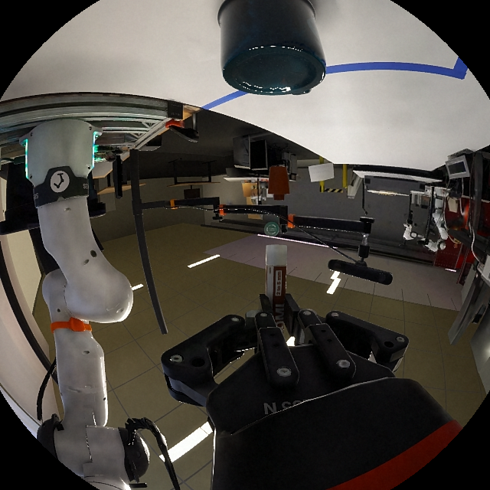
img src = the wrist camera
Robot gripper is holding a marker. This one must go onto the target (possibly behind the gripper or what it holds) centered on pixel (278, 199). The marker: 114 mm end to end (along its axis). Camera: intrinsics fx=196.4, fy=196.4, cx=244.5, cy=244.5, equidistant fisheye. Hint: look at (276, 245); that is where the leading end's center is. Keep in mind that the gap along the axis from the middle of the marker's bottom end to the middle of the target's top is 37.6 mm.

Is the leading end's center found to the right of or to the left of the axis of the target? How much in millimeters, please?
left, 2 mm
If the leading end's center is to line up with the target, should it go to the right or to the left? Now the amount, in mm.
right, 2 mm
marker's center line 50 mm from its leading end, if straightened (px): (275, 296)
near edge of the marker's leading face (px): (276, 244)
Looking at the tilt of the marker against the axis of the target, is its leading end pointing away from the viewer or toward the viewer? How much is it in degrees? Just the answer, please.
away, 21 degrees
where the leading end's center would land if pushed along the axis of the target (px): (276, 200)
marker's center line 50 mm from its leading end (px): (275, 303)
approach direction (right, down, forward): [-0.04, -0.96, -0.28]
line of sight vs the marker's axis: 86 degrees
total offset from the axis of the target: 9 mm
